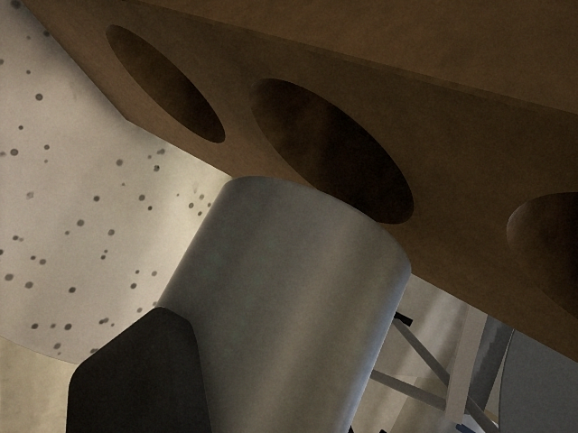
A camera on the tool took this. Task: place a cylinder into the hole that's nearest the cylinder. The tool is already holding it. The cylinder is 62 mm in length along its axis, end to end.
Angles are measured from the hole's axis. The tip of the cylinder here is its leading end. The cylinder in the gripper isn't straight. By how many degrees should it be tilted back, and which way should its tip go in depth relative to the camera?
6°, tip toward the camera
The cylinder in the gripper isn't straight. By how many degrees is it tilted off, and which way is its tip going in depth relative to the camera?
6°, tip away from the camera
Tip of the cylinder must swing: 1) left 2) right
2
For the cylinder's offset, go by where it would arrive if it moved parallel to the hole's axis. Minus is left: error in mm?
8 mm
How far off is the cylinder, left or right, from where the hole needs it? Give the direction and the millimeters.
8 mm right
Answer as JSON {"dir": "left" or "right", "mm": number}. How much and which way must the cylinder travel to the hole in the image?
{"dir": "left", "mm": 8}
